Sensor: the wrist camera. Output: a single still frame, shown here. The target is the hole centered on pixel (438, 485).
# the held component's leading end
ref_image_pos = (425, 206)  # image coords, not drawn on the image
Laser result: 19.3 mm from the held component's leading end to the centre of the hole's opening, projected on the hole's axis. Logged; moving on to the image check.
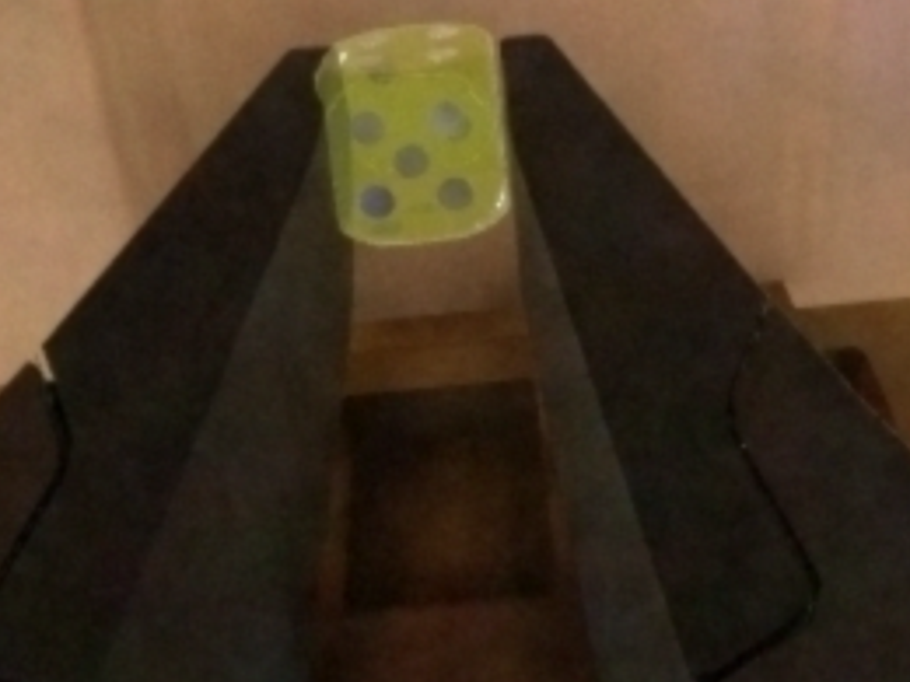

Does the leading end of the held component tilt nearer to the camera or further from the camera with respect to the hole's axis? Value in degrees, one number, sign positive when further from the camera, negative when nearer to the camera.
-22

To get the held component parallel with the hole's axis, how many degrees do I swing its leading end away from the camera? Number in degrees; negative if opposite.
+22

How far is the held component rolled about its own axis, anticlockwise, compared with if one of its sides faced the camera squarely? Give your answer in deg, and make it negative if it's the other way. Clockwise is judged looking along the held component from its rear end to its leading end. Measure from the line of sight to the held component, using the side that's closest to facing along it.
-5

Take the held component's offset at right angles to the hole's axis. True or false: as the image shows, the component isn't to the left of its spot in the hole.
True

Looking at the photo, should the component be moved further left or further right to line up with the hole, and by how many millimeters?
Further left, 3.3 mm

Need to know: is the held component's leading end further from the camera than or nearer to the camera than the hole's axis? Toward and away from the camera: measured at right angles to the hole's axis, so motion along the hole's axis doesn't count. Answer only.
Further

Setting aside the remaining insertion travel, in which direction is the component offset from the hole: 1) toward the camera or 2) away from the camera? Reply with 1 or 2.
2

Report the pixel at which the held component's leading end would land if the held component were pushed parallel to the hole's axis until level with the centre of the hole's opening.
(450, 349)
